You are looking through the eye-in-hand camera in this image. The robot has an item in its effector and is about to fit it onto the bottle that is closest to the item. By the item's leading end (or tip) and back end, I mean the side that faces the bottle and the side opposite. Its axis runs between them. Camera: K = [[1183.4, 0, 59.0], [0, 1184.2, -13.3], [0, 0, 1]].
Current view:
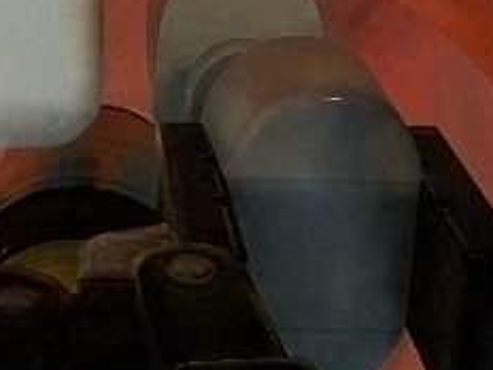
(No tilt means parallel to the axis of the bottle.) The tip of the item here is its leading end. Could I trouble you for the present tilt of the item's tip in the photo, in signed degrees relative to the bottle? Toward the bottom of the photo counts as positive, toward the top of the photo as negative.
-11°
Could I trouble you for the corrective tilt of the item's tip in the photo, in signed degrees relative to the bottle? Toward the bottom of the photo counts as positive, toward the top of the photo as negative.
+11°
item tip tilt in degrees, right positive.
-3
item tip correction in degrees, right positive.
3
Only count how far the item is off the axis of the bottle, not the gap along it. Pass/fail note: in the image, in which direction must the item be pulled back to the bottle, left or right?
Left
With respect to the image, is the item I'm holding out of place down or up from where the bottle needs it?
down
